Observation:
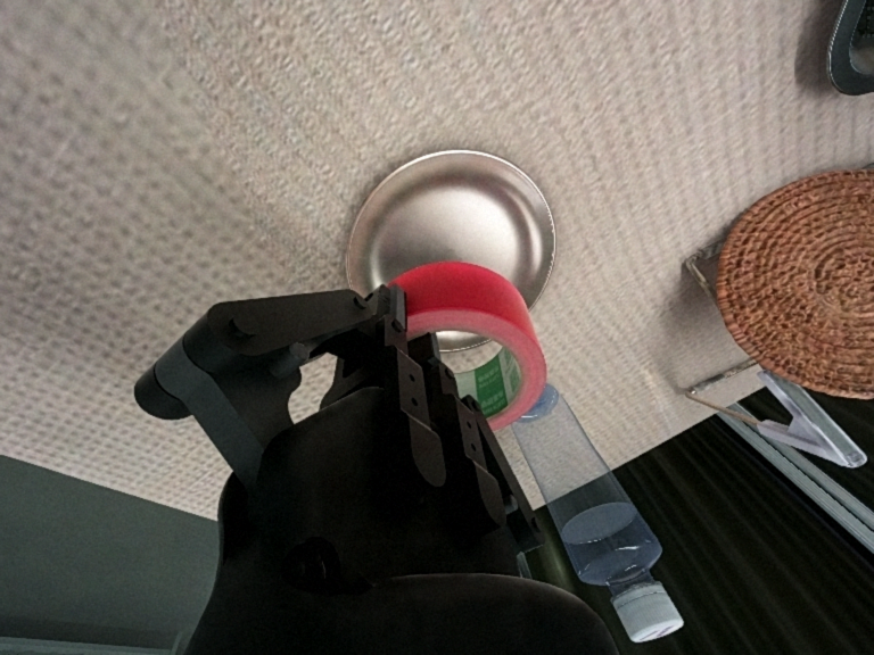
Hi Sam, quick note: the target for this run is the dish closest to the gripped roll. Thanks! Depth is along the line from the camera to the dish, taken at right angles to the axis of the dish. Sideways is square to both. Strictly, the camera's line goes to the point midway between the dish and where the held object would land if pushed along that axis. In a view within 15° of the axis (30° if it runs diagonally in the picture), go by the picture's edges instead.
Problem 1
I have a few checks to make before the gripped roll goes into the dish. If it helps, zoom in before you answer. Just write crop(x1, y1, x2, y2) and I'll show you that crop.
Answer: crop(170, 100, 610, 540)
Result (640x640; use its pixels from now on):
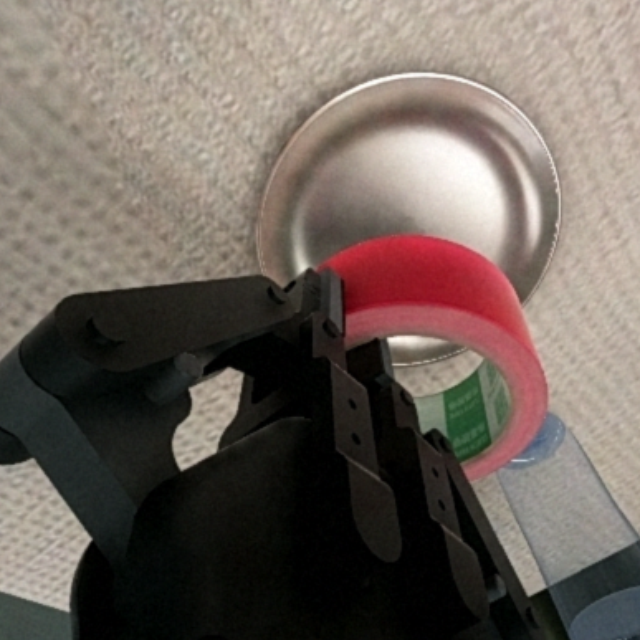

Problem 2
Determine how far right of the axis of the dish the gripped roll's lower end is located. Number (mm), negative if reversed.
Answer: -19

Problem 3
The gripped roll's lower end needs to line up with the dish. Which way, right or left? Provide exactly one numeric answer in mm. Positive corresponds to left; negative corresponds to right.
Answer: -19

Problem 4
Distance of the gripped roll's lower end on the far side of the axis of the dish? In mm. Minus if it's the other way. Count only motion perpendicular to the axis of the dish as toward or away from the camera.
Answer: 27

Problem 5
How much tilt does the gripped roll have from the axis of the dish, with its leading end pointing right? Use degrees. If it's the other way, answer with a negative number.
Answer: 11

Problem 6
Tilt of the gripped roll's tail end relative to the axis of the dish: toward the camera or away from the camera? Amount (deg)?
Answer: away, 1°

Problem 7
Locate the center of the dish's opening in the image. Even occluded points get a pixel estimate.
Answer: [415, 246]

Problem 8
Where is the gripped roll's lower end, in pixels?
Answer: [406, 339]

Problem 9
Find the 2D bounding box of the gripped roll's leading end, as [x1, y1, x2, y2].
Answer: [292, 234, 521, 416]

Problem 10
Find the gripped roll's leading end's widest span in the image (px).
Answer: 231 px

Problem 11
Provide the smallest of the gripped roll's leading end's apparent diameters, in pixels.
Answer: 181 px

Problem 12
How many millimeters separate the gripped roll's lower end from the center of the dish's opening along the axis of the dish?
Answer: 27 mm

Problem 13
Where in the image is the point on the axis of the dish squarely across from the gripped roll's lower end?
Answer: [428, 272]

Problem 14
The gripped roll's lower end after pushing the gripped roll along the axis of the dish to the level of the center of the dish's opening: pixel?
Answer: [396, 308]
